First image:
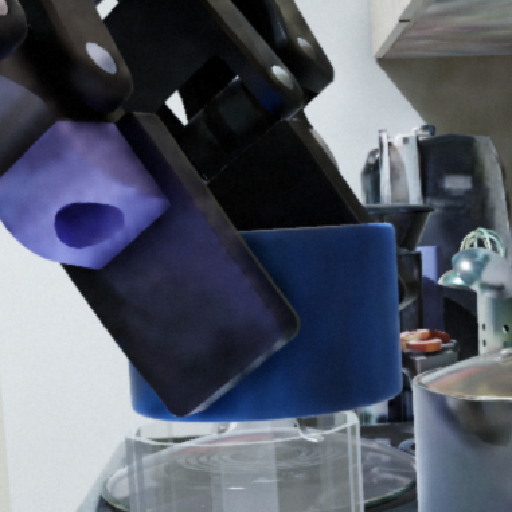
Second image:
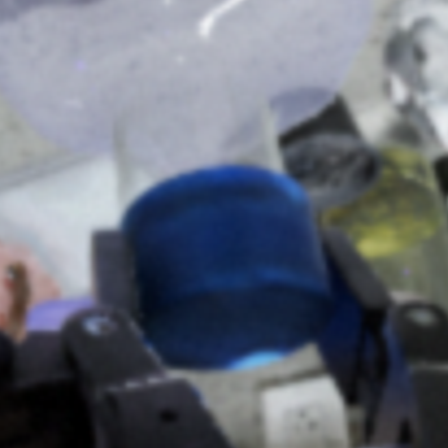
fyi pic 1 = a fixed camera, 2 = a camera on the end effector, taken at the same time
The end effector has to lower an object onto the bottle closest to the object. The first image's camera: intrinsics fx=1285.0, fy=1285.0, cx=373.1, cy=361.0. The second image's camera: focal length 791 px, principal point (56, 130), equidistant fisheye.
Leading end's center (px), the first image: (268, 402)
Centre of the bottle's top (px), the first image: (243, 424)
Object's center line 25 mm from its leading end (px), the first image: (258, 240)
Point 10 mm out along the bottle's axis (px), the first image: (238, 360)
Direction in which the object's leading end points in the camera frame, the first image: [0.05, 0.99, 0.11]
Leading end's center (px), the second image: (214, 220)
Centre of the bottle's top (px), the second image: (202, 200)
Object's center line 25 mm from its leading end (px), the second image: (229, 327)
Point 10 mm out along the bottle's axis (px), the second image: (207, 242)
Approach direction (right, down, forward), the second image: [-0.01, -0.79, 0.62]
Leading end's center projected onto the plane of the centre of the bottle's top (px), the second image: (213, 208)
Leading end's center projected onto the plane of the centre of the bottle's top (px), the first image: (269, 421)

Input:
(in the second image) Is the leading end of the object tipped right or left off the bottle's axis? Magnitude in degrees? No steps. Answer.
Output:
Left, 1°

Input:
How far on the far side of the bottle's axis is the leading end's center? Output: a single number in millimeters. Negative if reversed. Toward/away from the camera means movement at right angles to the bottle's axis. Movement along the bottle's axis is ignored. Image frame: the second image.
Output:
3.7

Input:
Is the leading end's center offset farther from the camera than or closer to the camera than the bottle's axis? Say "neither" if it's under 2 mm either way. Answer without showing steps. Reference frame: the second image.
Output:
Farther
